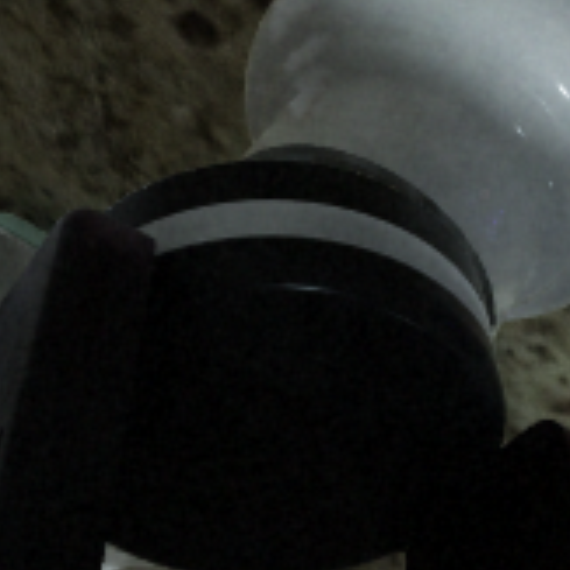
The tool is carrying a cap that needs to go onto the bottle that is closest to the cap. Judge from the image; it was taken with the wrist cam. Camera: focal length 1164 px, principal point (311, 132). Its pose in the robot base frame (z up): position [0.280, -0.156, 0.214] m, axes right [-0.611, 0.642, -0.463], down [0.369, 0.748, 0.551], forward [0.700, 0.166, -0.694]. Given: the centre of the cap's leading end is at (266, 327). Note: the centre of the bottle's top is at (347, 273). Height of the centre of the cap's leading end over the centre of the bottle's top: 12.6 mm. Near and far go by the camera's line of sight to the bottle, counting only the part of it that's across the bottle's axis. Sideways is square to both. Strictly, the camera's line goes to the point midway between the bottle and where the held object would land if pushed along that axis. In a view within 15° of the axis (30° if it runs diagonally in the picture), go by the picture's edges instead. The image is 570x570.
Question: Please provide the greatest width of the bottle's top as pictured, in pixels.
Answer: 316 px

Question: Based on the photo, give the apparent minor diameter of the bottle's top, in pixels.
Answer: 202 px

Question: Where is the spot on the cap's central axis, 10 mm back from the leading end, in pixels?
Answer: (267, 412)

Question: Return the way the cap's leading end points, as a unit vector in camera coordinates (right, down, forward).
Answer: [-0.04, -0.60, 0.80]

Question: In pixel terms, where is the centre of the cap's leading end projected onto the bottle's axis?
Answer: (287, 359)

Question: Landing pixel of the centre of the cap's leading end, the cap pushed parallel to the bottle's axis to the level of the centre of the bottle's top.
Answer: (328, 242)

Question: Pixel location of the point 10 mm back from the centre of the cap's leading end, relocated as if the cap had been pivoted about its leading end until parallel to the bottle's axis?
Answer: (210, 404)

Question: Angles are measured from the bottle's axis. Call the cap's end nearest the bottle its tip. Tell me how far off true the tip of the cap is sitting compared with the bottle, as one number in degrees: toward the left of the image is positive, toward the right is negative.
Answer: 26°

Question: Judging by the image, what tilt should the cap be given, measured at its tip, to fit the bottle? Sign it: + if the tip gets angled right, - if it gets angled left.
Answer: 26°

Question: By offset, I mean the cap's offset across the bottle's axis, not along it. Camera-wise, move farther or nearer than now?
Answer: Farther

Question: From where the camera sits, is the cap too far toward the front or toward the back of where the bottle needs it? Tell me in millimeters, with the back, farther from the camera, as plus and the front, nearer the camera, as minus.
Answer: -2.2 mm

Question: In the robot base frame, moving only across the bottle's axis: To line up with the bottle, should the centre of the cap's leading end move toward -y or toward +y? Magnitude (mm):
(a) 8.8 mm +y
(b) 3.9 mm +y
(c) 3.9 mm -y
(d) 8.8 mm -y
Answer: b

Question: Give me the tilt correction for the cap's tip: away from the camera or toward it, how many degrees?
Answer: Toward the camera, 15°

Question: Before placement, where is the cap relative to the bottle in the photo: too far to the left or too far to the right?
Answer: It's too far to the left.

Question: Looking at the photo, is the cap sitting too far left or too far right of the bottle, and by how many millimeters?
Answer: Too far left, 3.3 mm

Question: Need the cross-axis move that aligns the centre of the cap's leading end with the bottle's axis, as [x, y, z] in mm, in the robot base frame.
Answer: [0.9, 3.9, 0.0]

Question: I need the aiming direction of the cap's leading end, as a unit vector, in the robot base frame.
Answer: [0.36, -0.34, -0.87]
